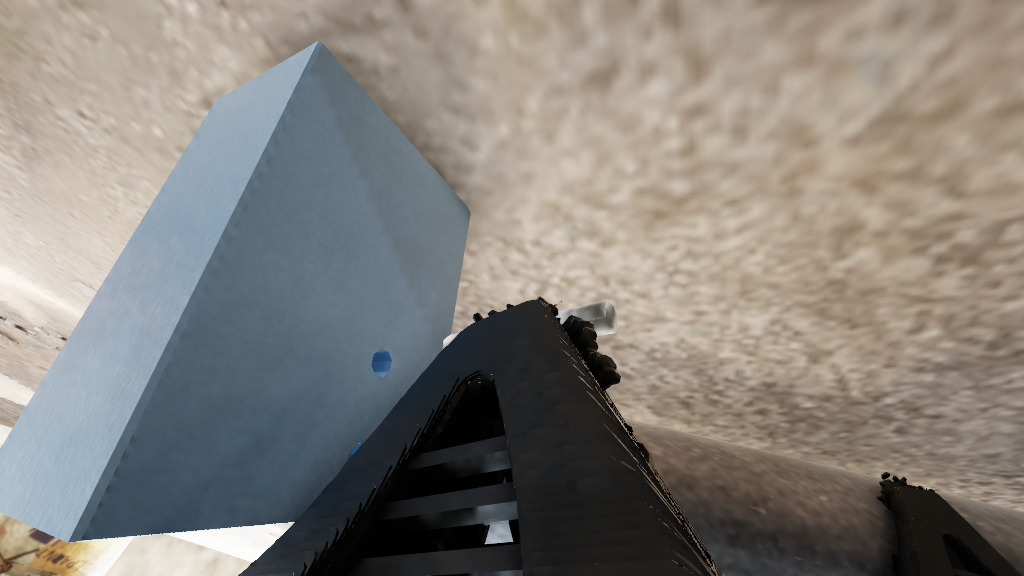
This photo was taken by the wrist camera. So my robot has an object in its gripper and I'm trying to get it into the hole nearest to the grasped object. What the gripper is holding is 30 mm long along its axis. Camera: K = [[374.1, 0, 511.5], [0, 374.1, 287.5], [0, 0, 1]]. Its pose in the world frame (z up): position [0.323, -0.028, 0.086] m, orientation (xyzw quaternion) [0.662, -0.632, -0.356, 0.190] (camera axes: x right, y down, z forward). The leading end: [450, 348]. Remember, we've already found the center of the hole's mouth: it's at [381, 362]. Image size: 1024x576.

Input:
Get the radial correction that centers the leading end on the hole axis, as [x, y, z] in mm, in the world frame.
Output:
[-1.7, -0.6, 1.3]
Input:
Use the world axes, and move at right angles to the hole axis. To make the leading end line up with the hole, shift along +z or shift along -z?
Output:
+z
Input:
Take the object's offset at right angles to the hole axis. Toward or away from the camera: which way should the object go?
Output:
Away from the camera
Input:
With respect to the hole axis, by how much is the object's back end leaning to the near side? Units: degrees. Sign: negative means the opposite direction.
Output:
6
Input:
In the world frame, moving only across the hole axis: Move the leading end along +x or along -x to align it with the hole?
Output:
-x
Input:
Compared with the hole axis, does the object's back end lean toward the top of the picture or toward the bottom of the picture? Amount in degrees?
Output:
Up, 6°
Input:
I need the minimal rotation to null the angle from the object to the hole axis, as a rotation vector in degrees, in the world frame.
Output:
[-1, 0, -8]
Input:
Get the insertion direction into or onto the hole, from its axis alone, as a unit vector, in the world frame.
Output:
[-0.34, 0.94, 0.00]
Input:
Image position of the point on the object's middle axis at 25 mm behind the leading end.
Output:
[581, 322]
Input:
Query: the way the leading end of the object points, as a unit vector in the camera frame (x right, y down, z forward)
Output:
[-0.84, 0.23, 0.49]
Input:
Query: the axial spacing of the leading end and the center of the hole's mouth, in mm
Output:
16.8 mm
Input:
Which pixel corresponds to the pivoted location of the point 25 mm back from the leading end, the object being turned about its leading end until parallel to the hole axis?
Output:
[588, 340]
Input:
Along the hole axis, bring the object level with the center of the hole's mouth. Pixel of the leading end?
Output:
[379, 352]
